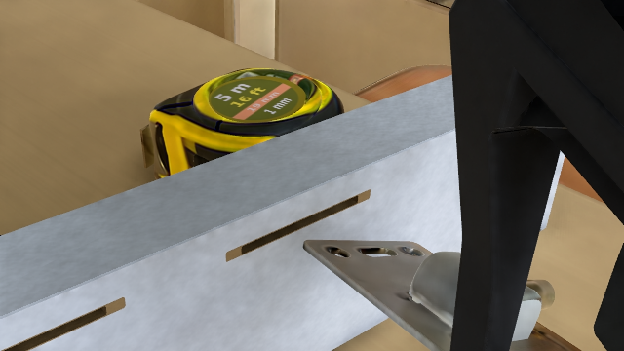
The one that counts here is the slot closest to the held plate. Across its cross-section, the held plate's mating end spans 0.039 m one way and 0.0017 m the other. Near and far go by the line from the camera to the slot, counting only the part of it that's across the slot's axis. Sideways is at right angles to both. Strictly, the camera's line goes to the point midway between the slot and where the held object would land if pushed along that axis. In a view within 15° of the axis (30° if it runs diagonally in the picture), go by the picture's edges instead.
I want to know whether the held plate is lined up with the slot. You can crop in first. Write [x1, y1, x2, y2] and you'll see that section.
[200, 31, 520, 351]
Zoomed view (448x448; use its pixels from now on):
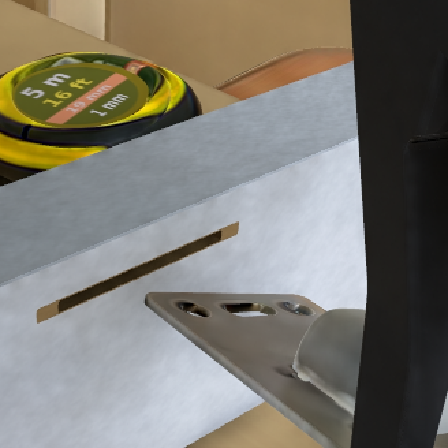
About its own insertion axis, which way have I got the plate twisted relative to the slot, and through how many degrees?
Clockwise, through 20.9 degrees.
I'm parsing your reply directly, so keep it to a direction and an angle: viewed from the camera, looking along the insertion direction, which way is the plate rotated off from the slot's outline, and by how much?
clockwise 20.9°
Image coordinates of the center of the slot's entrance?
(144, 269)
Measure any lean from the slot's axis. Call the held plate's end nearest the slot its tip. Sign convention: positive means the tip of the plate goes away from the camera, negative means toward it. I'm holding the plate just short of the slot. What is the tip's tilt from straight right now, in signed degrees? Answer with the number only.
7.9
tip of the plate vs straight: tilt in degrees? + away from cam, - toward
+7.9°
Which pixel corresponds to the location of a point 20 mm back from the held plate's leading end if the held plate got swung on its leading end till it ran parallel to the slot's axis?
(300, 354)
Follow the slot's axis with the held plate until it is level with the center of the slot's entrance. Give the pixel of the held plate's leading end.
(160, 249)
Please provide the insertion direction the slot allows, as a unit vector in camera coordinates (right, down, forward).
[-0.63, -0.45, 0.63]
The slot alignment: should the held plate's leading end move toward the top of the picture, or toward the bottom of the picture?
Down
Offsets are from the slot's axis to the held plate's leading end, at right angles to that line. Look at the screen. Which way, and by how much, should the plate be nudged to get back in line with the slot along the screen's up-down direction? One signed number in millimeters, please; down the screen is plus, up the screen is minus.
+4.9 mm
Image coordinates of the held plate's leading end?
(221, 295)
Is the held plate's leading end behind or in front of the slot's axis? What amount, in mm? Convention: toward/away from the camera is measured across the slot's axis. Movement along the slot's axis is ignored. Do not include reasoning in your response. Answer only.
0.2 mm behind
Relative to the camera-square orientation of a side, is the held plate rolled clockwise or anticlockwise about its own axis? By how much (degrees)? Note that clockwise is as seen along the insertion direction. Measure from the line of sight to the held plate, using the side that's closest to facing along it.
25.2 degrees anticlockwise
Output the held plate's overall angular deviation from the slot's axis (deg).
8.0
